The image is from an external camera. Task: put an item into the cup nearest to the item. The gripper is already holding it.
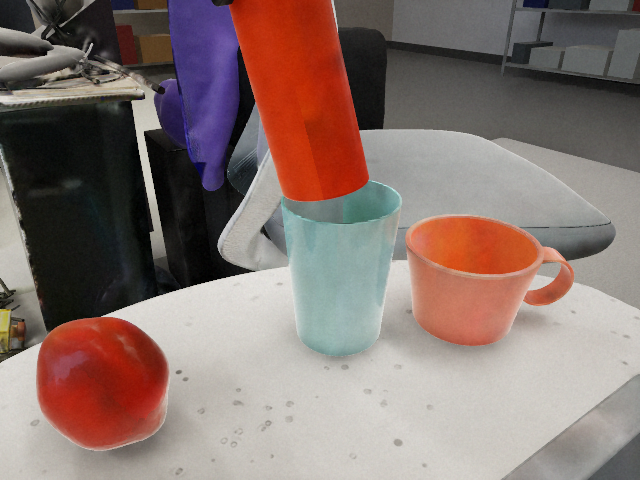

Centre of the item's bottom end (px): x=325, y=186
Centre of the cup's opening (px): x=341, y=198
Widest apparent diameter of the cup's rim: 116 px
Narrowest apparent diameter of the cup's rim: 46 px
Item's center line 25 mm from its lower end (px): x=314, y=122
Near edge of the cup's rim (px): x=342, y=224
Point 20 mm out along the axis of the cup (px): x=342, y=149
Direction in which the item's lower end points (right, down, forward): [0.18, 0.90, 0.39]
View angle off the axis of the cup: 67°
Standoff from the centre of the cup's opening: 6.2 mm
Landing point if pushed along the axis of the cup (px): x=325, y=201
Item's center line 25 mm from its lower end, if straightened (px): x=325, y=122

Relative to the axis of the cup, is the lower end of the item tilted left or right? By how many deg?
10° right

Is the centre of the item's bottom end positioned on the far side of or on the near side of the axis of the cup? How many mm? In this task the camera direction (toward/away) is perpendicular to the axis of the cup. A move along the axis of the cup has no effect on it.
3.4 mm to the near side

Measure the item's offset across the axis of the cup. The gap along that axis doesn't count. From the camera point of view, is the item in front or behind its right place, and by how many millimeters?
In front, 3.4 mm

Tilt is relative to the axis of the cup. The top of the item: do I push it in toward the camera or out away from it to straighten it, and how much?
In toward the camera, 4 degrees
